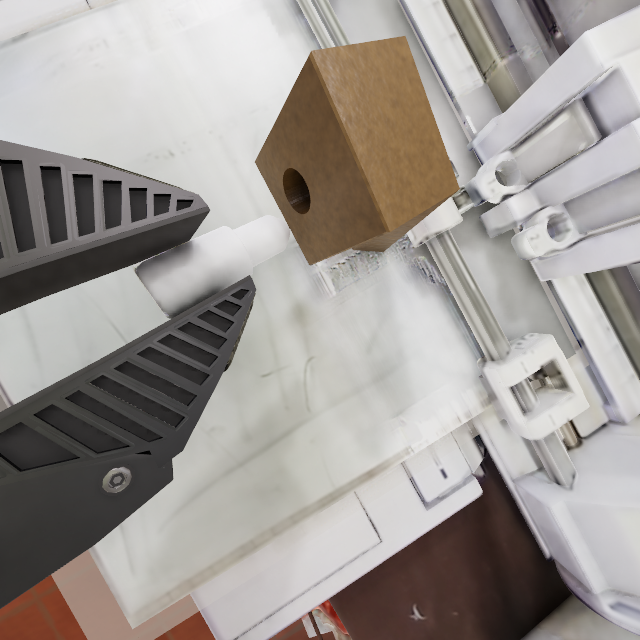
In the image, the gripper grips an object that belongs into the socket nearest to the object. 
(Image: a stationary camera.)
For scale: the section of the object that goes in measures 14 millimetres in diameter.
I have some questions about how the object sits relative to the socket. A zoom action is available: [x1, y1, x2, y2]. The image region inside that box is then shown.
[130, 130, 320, 320]
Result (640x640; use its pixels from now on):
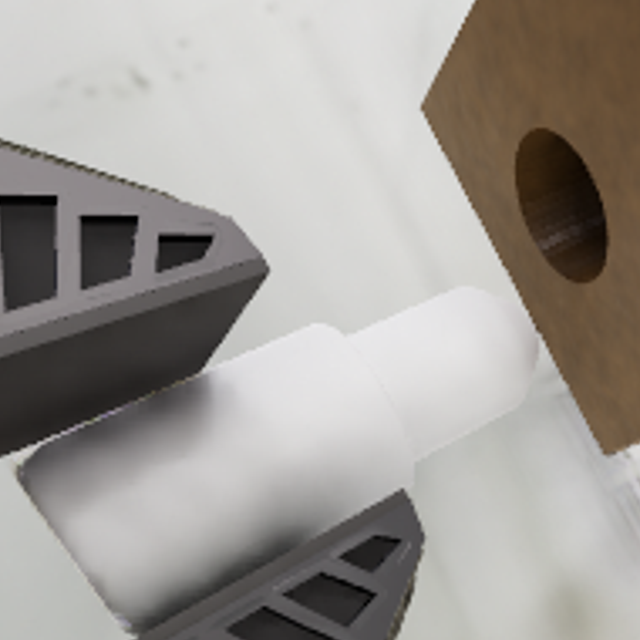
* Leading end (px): [523, 331]
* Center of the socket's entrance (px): [560, 209]
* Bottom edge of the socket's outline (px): [590, 282]
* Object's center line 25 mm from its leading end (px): [331, 425]
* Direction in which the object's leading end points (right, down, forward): [0.73, -0.53, 0.43]
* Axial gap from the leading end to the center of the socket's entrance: 8.2 mm
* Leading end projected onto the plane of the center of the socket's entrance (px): [579, 304]
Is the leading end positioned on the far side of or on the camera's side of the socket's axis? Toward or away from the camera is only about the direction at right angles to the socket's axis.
Far side
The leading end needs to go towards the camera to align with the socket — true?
Yes
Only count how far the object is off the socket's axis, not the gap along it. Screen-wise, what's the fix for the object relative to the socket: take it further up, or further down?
Take it further up on the screen.
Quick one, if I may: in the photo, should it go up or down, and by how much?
Up, 9.9 mm
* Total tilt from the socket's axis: 1°
